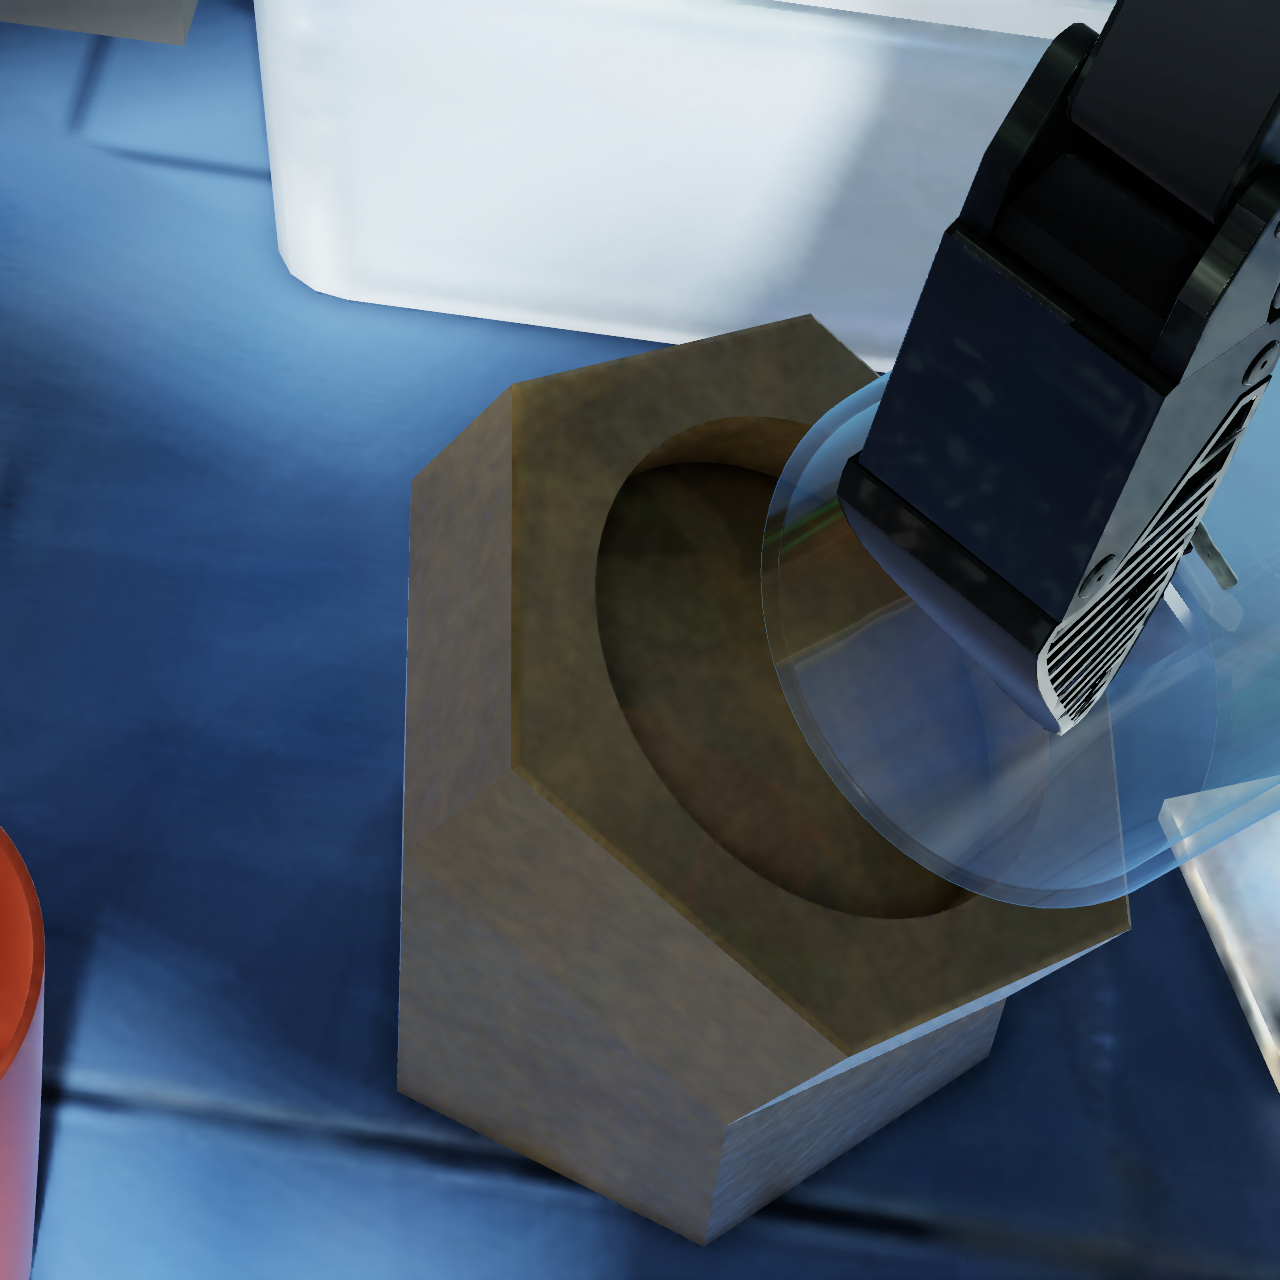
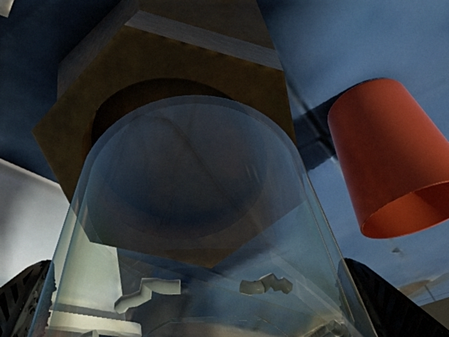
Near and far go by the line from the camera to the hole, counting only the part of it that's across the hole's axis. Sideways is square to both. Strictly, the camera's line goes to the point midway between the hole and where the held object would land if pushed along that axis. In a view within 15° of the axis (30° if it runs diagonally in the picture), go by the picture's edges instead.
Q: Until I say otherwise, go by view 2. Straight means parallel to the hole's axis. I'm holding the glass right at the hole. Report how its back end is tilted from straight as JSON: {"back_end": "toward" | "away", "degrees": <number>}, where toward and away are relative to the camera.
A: {"back_end": "toward", "degrees": 3}
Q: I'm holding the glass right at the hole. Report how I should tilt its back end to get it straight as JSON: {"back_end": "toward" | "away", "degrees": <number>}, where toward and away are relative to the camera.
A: {"back_end": "away", "degrees": 3}
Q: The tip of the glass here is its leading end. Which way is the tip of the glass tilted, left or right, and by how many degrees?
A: Left, 6 degrees
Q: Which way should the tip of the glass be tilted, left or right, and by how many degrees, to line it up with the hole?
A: Right, 6 degrees
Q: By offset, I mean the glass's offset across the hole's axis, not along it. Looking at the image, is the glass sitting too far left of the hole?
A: No
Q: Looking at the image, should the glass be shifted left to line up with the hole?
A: Yes
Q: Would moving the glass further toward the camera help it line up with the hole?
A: No
